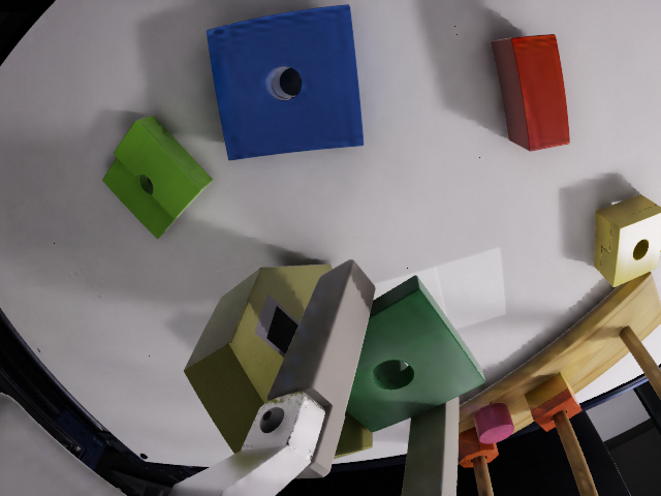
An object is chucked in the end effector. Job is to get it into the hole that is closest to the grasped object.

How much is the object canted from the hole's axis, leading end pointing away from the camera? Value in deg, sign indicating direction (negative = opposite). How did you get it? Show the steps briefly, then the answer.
If it were straight, the object would be seen about 59° from end-on
It's seen about 60° from end-on
Its tail end leans 60 - 59 = 1° further from the camera, so its leading end points nearer to the camera
Final answer: -1

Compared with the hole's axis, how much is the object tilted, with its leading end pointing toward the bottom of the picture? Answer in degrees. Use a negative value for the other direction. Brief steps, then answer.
Leading end at [336, 385]
50 mm back along its center line: [432, 337]
If it were straight, that would be at [432, 338]
The difference has a component of 0.6 px toward the top of the picture
At about 2.39 px/mm, that's 0.6 / 2.39 = 0.3 mm
Its tail end leans asin(0.3 / 50) = 0° that way
Final answer: 0

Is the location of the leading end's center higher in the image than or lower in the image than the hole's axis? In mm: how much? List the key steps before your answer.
Leading end at [336, 385], hole at [318, 361]
Gap along the axis ≈ 1.9 mm
Pushed straight in, it lands at [333, 386]
Its miss has a component of 29.7 px toward the bottom of the picture
Scale that way ≈ 2.12 px/mm
Offset = 29.7 / 2.12 = 14.0 mm
Final answer: 14.0 mm lower

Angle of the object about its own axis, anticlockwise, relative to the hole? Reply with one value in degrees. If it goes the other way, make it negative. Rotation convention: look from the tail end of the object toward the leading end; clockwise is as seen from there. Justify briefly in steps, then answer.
Across its leading end, its midline runs from [294, 344] to [372, 417]
Matched to the hole, that would run from [293, 348] to [372, 413]
So it's rolled about 5° clockwise
Final answer: -5

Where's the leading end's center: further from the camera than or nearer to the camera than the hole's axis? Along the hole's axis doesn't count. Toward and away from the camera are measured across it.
further
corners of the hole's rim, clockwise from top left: [276, 305], [357, 377], [356, 410], [266, 338]
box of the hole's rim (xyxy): [266, 305, 357, 410]
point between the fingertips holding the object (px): [397, 338]
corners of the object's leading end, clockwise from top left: [298, 330], [372, 402], [372, 433], [289, 360]
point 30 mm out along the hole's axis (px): [371, 333]
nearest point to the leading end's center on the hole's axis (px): [321, 359]
